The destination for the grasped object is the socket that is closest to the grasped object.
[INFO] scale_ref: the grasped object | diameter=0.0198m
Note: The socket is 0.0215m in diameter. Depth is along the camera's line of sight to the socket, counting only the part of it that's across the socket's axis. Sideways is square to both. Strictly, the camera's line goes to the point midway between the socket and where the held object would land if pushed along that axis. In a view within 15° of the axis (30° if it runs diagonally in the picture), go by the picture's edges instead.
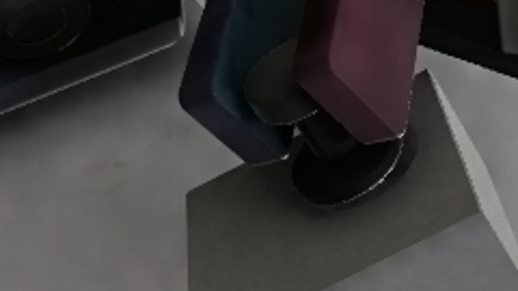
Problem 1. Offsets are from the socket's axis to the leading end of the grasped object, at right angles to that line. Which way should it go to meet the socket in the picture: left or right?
Right
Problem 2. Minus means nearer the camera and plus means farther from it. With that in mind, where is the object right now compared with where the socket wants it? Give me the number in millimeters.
-1.0 mm
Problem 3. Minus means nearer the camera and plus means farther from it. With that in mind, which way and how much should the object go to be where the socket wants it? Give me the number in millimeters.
+1.0 mm
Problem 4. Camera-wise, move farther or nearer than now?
Farther
